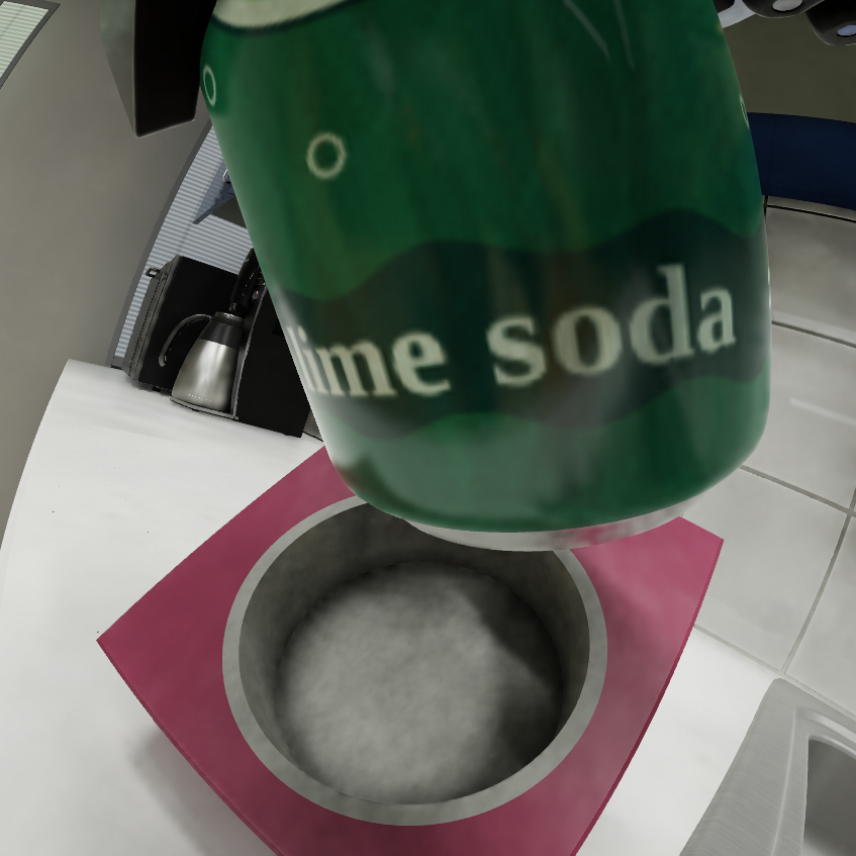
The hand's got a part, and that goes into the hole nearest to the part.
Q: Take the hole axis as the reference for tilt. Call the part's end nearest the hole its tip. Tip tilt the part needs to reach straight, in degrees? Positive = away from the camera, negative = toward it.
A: +13°
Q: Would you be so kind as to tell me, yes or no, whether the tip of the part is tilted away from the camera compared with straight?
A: No
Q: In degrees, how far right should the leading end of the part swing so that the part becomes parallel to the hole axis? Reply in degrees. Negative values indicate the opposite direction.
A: -13
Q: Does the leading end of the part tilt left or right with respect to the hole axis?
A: Right
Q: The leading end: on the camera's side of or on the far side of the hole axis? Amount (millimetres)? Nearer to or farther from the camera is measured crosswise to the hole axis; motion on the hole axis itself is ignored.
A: Far side, 12.6 mm
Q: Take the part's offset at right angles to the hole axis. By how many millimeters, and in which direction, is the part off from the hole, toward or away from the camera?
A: 12.6 mm away from the camera
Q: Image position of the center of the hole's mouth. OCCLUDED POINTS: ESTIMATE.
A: (410, 623)
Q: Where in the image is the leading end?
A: (552, 447)
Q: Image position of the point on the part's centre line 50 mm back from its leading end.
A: (471, 82)
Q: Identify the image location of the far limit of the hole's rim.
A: (430, 496)
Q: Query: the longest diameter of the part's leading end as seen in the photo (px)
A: 345 px
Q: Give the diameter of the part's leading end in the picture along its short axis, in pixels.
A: 165 px
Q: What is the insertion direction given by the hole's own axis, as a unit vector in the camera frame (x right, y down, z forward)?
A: [0.06, 0.63, 0.77]
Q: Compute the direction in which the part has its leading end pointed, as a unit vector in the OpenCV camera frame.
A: [0.26, 0.78, 0.57]
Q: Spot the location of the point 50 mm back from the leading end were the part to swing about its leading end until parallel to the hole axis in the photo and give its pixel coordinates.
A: (589, 59)
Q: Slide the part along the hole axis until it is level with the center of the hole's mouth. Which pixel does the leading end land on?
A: (528, 571)
